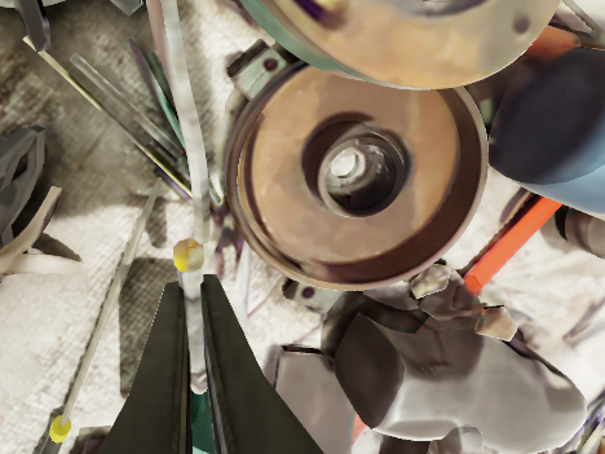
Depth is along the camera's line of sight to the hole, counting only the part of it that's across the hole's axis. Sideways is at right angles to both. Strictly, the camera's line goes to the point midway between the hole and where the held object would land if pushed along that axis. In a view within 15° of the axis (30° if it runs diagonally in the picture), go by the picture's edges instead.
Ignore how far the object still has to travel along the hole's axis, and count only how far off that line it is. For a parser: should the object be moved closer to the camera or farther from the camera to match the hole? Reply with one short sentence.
It should be moved closer to the camera.
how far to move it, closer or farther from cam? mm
closer, 3.2 mm
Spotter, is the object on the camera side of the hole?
No
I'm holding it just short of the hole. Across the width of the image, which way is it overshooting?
To the right.
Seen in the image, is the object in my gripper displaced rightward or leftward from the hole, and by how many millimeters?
Rightward, 1.8 mm
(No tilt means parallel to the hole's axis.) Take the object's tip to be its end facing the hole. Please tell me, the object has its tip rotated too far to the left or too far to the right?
Too far to the right.
